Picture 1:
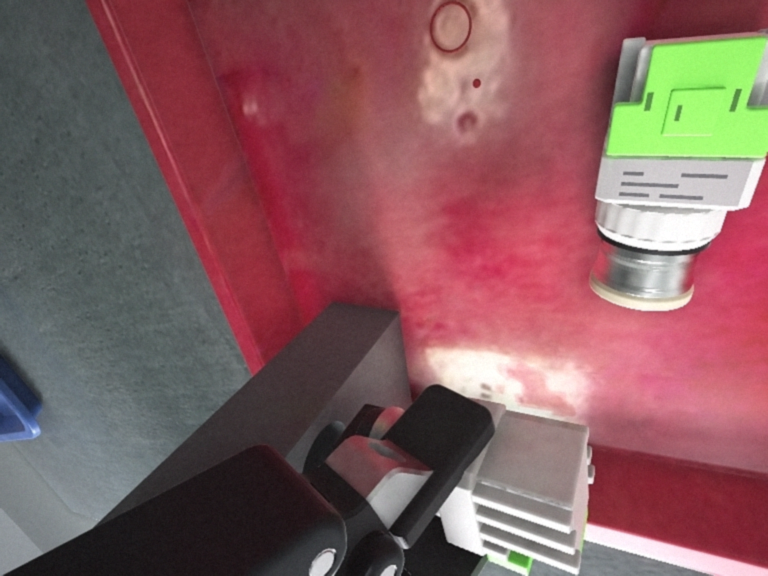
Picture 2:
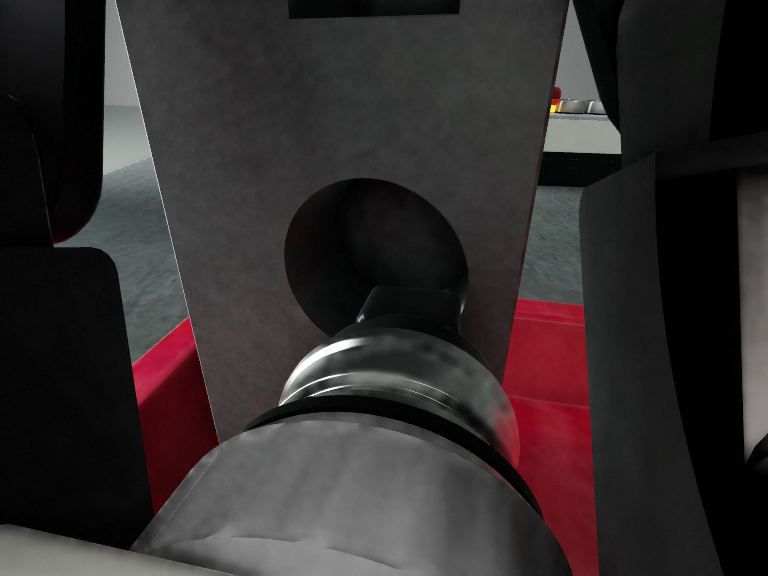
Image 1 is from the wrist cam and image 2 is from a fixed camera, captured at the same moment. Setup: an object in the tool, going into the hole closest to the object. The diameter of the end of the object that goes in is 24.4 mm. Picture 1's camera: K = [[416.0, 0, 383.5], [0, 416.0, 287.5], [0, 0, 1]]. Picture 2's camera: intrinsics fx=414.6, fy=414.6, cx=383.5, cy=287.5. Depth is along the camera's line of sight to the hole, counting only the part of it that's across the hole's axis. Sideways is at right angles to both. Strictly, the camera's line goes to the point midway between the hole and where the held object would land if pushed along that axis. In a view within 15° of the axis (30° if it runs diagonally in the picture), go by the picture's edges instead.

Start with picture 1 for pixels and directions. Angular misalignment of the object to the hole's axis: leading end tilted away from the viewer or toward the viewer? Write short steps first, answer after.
If it were straight, the object would be seen about 63° from end-on
It's seen about 56° from end-on
Its tail end leans 63 - 56 = 7° toward the viewer, so its leading end points away from the viewer
So: away
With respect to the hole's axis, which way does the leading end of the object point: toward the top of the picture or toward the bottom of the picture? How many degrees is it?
1° down
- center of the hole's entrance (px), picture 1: (327, 463)
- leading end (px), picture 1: (352, 434)
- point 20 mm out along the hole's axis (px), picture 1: (378, 481)
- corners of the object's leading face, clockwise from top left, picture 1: (364, 401), (372, 424), (338, 471), (329, 446)
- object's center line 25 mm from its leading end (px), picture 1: (417, 453)
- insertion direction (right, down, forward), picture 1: [-0.89, -0.11, 0.45]
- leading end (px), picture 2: (412, 357)
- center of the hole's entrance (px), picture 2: (370, 275)
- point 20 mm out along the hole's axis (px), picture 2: (309, 352)
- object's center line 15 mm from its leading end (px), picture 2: (393, 437)
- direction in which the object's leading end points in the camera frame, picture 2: [0.19, -0.39, 0.90]
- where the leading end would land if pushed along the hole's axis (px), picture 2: (423, 330)
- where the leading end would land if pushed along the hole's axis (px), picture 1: (334, 429)
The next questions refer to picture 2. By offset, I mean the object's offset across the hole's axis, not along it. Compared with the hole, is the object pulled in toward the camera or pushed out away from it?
Pushed out
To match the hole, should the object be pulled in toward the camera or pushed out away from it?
Pulled in
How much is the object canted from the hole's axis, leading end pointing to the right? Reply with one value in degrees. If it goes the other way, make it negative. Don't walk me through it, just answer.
-4
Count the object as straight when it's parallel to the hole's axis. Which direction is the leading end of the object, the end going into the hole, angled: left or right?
left
